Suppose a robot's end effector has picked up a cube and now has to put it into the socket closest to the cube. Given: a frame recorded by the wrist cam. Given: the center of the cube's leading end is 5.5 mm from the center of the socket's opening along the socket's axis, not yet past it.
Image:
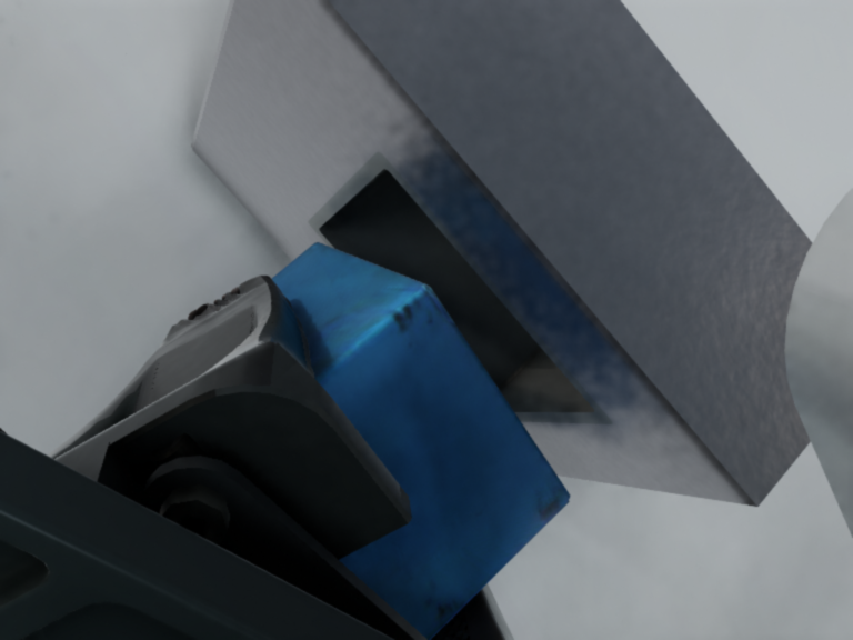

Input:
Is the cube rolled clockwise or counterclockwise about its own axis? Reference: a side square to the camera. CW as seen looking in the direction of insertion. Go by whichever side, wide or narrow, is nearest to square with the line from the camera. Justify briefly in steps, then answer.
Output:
Across its leading end, its midline runs from (365, 257) to (502, 452)
Square to the camera, that would run from (349, 260) to (527, 462)
So it's rolled about 29° clockwise
=> clockwise

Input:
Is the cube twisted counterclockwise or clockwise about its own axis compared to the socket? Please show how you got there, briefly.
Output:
Across its leading end, its midline runs from (365, 257) to (502, 452)
Matched to the socket, that would run from (352, 256) to (520, 461)
So it's rolled about 19° clockwise
=> clockwise

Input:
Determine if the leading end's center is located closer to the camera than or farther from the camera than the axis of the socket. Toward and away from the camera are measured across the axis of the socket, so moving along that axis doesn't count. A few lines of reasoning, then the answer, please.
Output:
Leading end at (438, 361), socket at (440, 309)
Gap along the axis ≈ 5.5 mm
Pushed straight in, it lands at (458, 341)
Its miss has a component of 9.1 px farther from the camera
Scale that way ≈ 1.65 px/mm
Offset = 9.1 / 1.65 = 5.5 mm
=> farther

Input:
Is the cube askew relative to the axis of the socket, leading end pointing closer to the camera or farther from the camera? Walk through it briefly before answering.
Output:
If it were straight, the cube would be seen about 74° from end-on
It's seen about 78° from end-on
Its rear end leans 78 - 74 = 4° farther from the camera, so its leading end points closer to the camera
=> closer

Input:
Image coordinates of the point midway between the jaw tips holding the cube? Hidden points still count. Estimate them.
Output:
(326, 424)

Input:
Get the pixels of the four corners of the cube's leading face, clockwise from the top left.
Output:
(316, 238), (429, 282), (576, 500), (443, 414)

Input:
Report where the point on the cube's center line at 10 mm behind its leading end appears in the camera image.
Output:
(397, 397)

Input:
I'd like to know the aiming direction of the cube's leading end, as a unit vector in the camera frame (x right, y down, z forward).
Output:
[0.74, -0.64, 0.22]

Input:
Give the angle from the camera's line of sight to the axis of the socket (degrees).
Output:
72

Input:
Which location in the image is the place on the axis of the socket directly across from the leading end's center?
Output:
(419, 330)

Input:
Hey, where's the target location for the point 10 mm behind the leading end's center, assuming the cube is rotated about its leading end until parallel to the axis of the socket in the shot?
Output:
(400, 398)
